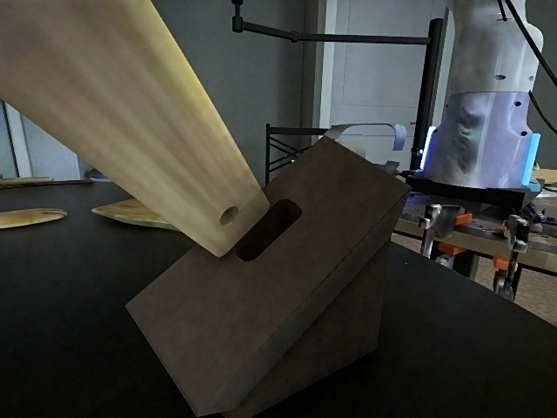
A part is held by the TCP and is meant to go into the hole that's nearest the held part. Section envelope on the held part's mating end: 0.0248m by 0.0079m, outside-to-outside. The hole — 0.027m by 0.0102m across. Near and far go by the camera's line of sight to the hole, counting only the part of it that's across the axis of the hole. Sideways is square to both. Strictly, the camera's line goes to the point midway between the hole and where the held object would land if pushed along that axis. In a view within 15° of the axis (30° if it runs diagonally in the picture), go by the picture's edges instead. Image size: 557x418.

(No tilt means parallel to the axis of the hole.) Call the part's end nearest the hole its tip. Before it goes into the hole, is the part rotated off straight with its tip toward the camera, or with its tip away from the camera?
It's rotated with its tip away from the camera.

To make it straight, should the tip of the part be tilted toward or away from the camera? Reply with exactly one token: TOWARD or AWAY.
TOWARD

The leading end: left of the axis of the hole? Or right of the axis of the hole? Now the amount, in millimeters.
left, 7.6 mm

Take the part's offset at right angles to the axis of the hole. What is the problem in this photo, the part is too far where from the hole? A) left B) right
A

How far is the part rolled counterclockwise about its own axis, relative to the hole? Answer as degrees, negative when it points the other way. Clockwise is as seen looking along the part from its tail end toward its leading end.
0

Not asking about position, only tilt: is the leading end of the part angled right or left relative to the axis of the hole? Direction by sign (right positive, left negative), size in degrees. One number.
8

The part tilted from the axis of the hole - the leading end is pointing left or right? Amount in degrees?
right, 8 degrees
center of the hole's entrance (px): (267, 228)
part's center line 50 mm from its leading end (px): (151, 134)
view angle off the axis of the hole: 29 degrees
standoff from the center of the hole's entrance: 2.6 mm
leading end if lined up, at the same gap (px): (266, 225)
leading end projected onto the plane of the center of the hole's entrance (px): (244, 231)
